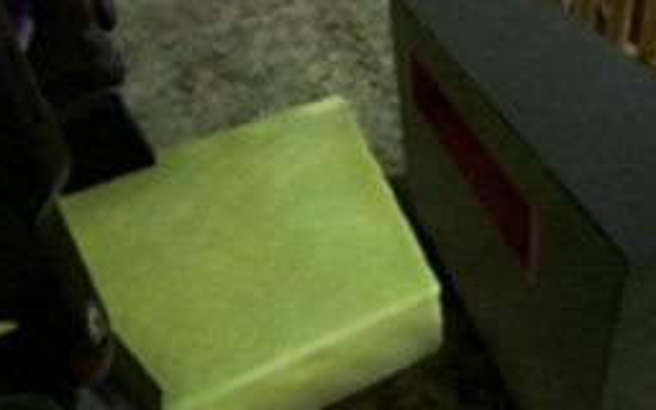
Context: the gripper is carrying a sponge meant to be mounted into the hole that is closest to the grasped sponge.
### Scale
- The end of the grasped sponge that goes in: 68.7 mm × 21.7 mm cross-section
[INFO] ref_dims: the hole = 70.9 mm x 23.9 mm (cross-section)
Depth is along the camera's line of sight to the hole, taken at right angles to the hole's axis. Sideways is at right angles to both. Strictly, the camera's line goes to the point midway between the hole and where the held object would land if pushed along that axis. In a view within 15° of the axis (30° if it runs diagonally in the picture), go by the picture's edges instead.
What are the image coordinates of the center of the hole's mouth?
(459, 143)

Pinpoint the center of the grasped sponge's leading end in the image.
(386, 198)

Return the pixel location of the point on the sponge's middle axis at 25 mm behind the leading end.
(291, 235)

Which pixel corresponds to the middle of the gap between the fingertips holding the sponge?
(145, 323)

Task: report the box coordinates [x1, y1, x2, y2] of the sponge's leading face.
[342, 91, 448, 346]

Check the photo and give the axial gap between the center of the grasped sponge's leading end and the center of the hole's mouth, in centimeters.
2.57

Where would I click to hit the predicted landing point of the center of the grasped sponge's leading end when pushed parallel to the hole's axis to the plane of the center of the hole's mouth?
(475, 165)

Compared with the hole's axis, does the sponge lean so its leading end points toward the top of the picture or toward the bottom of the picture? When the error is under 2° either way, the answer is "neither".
neither

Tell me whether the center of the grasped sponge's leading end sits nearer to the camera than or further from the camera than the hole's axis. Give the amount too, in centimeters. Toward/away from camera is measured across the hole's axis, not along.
Unclear from this view: probably between 1.50 cm nearer and 0.40 cm nearer. I'd look again from closer, or from another side.

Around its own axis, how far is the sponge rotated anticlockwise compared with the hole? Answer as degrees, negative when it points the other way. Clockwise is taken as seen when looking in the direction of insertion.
0

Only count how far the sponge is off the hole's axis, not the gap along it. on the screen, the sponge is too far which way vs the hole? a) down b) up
a

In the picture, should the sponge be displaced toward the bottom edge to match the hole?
No
